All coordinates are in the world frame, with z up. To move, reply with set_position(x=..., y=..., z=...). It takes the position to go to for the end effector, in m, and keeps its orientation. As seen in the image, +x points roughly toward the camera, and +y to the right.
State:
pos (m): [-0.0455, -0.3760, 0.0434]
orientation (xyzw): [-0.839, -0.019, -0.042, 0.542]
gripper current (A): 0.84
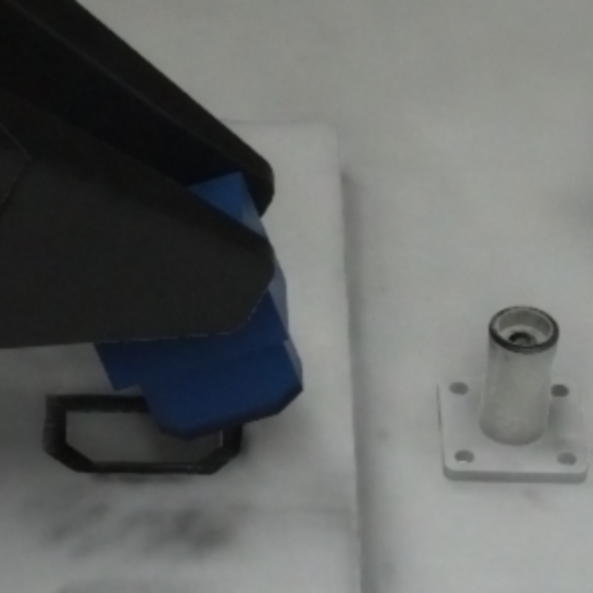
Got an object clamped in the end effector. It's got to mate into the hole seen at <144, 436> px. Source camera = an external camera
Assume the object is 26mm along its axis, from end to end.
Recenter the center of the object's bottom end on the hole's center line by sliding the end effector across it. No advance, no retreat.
set_position(x=-0.0486, y=-0.3860, z=0.0434)
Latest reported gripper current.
0.84 A
